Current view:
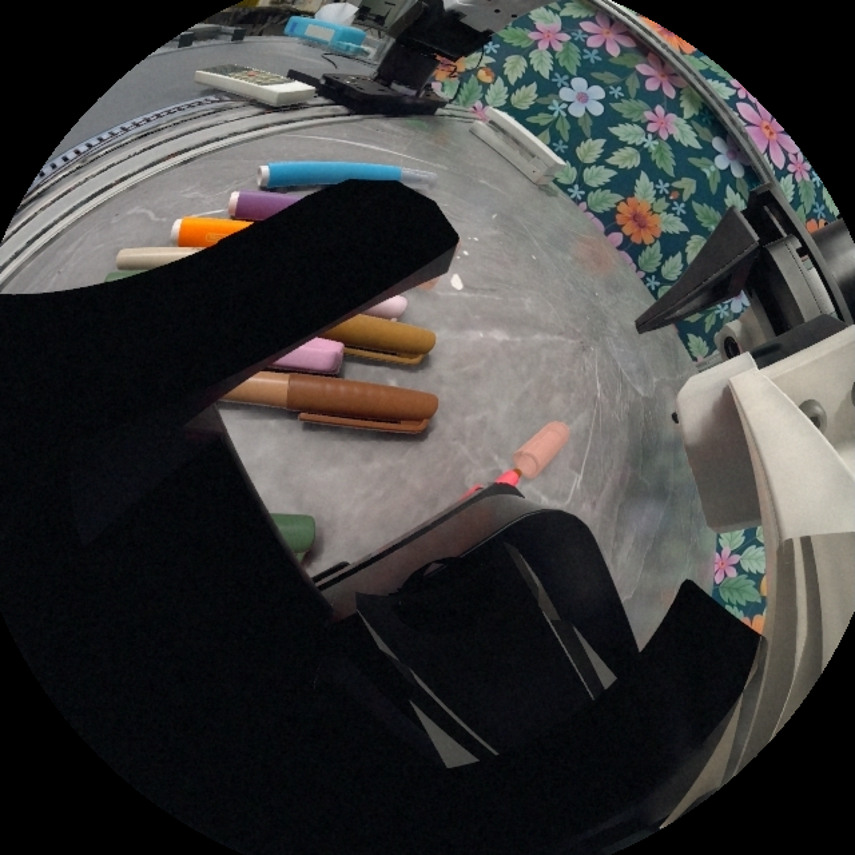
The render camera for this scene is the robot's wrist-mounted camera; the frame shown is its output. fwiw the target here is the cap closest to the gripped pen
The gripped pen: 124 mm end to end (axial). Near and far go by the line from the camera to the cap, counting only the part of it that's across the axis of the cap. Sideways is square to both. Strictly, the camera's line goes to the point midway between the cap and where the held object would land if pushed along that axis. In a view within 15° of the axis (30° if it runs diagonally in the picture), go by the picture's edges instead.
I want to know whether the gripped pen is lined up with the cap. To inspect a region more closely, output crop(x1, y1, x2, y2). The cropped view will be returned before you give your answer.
crop(460, 410, 600, 550)
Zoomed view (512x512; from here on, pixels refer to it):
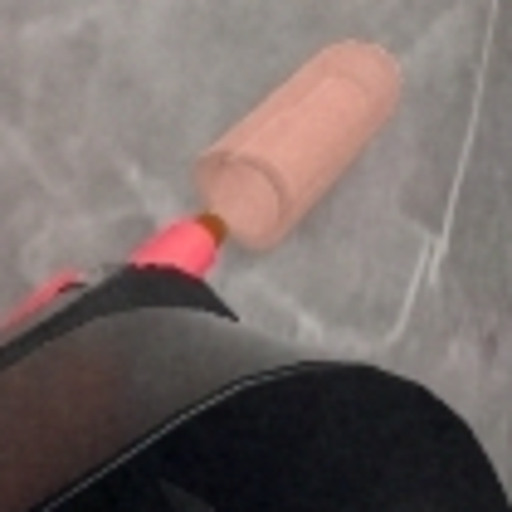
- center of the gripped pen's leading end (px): [222, 219]
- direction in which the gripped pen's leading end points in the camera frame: [0.68, -0.39, 0.62]
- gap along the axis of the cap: 3.9 mm
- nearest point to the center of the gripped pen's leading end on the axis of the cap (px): [227, 213]
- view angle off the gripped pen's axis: 43.2°
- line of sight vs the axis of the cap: 45.8°
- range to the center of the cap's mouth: 15.6 cm
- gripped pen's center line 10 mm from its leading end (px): [183, 258]
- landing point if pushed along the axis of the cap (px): [238, 204]
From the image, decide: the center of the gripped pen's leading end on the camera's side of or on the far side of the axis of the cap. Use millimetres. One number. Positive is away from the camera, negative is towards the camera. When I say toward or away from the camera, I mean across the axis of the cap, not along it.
1.6
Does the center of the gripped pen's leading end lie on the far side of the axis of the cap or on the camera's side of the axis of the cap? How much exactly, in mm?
1.6 mm to the far side
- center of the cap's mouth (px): [243, 198]
